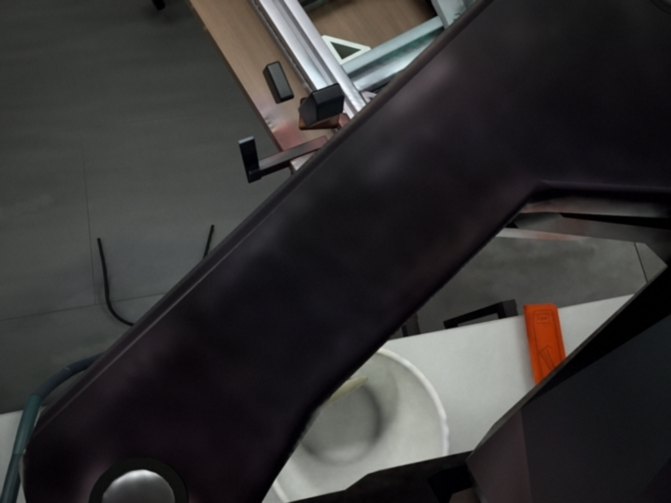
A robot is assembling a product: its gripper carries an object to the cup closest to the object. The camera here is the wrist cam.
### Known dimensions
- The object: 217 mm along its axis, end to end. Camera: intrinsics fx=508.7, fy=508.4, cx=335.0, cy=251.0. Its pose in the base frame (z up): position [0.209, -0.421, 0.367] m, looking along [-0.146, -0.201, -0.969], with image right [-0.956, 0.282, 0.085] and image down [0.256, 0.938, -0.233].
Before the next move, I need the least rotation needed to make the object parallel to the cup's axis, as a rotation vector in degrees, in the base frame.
[3, -24, 0]
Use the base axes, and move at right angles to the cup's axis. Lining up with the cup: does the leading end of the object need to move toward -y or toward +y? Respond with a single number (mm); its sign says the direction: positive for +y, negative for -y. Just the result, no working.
25.8
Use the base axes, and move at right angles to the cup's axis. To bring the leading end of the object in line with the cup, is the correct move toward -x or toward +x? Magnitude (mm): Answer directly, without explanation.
11.2 mm +x
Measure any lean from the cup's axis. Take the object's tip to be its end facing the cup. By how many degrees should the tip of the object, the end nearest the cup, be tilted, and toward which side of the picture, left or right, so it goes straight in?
22° to the left
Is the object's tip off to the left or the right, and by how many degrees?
The right, 22°
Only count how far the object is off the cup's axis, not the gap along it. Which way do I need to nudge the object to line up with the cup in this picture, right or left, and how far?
Left, 3.5 mm
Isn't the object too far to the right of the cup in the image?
Yes
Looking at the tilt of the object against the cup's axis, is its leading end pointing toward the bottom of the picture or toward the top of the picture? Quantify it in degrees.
9° up
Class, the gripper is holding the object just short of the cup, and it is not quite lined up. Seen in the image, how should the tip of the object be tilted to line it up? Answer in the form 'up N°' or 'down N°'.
down 9°
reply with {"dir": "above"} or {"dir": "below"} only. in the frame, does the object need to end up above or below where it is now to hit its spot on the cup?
{"dir": "below"}
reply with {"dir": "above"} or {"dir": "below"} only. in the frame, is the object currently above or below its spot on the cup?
{"dir": "above"}
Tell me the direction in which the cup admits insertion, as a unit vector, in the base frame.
[0.00, 0.00, -1.00]
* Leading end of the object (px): (365, 378)
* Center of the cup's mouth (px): (357, 439)
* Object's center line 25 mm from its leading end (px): (351, 388)
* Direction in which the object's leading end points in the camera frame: [0.30, 0.06, 0.95]
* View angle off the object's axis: 17°
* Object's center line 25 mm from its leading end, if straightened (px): (374, 379)
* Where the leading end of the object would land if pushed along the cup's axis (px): (364, 378)
